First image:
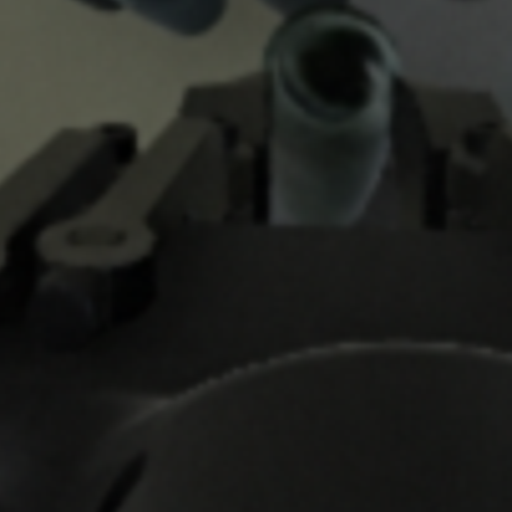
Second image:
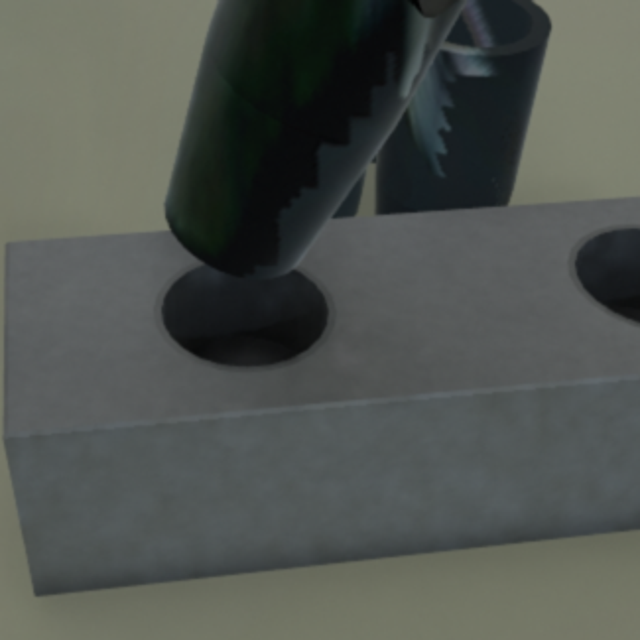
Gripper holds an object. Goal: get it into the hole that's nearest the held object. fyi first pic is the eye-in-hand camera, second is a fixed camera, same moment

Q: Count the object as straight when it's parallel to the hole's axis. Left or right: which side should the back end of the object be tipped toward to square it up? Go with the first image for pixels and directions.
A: Left
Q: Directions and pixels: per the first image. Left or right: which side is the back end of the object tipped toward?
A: Right
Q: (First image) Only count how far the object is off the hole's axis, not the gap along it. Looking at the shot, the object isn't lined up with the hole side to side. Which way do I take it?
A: Right
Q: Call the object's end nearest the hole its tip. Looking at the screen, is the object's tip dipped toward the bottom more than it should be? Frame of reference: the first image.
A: Yes
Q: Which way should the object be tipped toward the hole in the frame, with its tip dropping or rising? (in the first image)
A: rising
